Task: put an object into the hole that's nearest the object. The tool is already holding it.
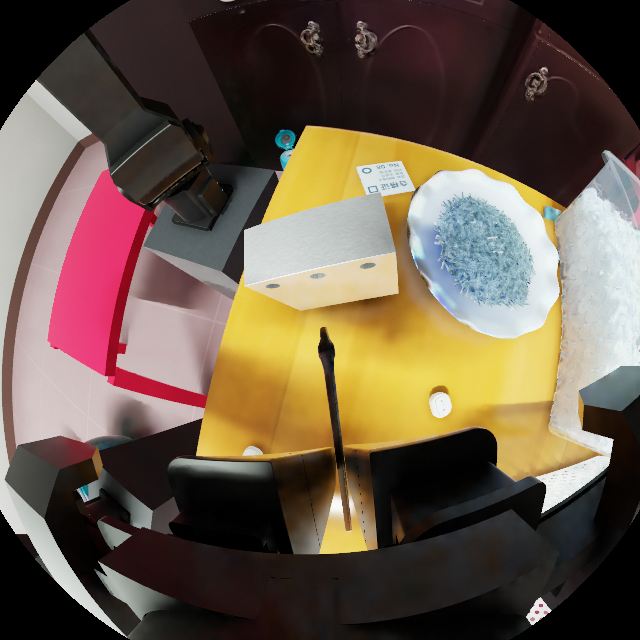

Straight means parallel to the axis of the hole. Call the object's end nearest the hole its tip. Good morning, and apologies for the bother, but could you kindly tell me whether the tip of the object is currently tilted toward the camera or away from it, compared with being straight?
Away

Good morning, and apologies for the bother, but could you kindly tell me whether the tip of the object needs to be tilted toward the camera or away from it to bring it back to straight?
Toward
